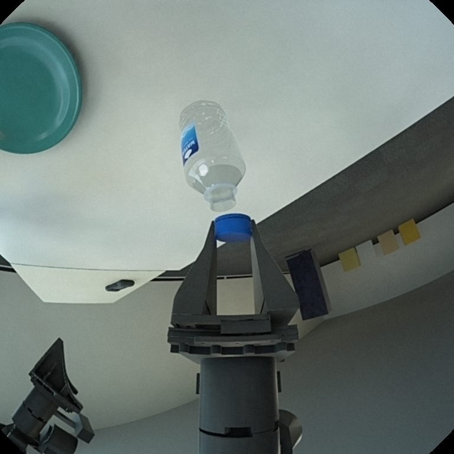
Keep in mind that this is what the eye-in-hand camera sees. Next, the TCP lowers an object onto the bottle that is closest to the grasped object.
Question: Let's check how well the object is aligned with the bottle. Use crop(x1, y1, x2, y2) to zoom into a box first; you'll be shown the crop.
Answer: crop(180, 160, 280, 260)
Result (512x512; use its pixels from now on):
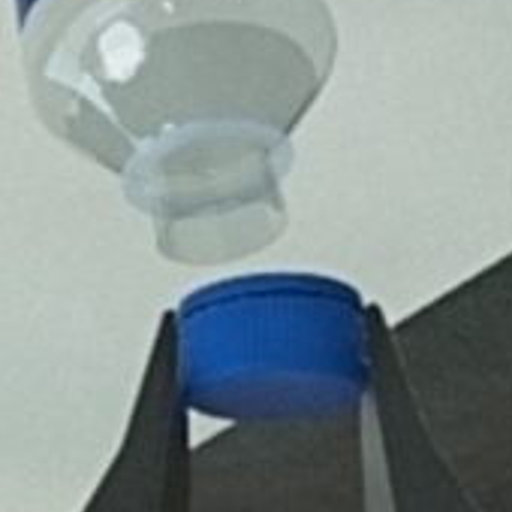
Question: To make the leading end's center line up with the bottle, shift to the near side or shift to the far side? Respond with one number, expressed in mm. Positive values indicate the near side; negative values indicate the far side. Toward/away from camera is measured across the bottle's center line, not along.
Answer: -9
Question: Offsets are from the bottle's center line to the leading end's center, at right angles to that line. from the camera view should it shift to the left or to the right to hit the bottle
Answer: to the left
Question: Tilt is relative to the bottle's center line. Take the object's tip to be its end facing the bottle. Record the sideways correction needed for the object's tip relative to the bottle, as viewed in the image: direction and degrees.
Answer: Left, 10°
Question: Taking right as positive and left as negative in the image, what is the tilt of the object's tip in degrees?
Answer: 10°
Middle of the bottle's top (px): (222, 232)
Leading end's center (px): (269, 307)
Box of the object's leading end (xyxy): [175, 270, 362, 339]
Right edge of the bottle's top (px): (289, 216)
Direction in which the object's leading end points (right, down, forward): [-0.05, -0.94, 0.33]
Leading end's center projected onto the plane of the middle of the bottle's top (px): (242, 202)
